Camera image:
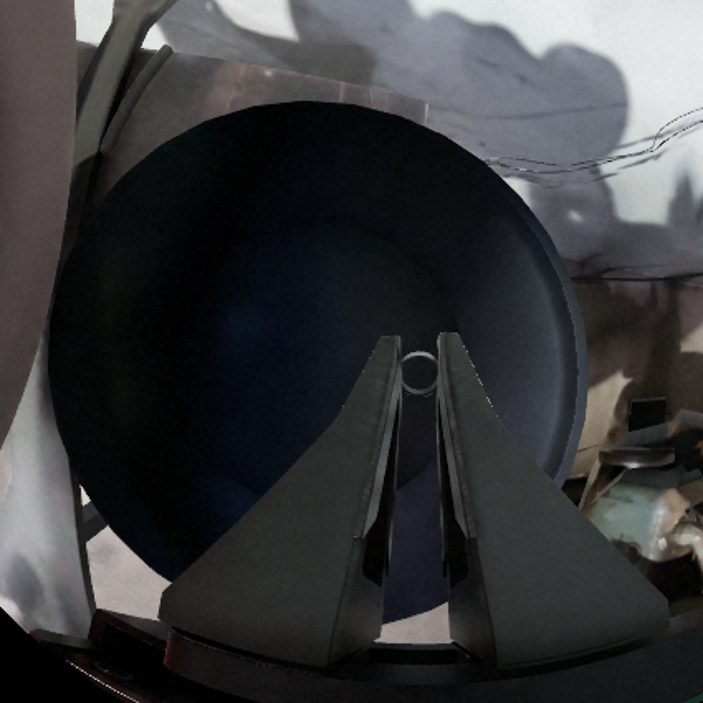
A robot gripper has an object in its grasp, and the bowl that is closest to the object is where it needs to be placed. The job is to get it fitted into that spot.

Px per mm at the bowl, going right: 3.3
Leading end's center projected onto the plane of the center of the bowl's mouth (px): x=404, y=370

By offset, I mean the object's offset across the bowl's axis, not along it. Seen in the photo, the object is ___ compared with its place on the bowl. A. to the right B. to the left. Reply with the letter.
A

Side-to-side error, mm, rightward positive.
25 mm
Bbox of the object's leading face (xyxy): [397, 351, 441, 393]
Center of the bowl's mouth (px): x=324, y=372

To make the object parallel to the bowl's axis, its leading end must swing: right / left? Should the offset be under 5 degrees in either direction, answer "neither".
Left

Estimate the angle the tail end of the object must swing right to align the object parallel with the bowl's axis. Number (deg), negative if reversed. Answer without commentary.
16
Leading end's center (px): x=419, y=372
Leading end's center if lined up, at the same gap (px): x=326, y=375
